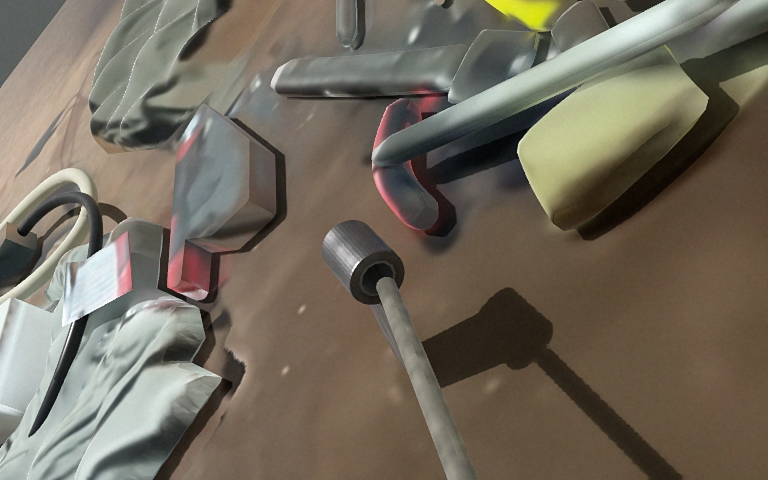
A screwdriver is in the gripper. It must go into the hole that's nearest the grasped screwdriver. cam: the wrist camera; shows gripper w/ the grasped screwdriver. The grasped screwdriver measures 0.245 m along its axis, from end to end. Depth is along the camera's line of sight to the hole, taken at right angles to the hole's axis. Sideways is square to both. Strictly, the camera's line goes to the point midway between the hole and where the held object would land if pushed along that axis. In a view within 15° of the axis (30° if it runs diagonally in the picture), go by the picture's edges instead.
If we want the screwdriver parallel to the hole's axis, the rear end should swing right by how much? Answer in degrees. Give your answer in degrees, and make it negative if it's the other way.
9
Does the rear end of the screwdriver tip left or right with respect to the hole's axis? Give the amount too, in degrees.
left, 9 deg
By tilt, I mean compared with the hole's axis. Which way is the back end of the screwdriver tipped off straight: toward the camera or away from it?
The back end is tipped toward the camera.
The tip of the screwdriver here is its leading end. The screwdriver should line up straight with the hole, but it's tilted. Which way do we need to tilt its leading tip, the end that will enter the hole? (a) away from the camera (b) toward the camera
b
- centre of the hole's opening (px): (377, 278)
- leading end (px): (386, 286)
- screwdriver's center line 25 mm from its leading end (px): (403, 329)
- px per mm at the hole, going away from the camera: 3.0
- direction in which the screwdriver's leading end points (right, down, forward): [-0.16, -0.36, 0.92]
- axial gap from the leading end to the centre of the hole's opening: 4.7 mm
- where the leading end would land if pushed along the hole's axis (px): (378, 277)
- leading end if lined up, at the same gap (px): (385, 286)
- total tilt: 17 deg
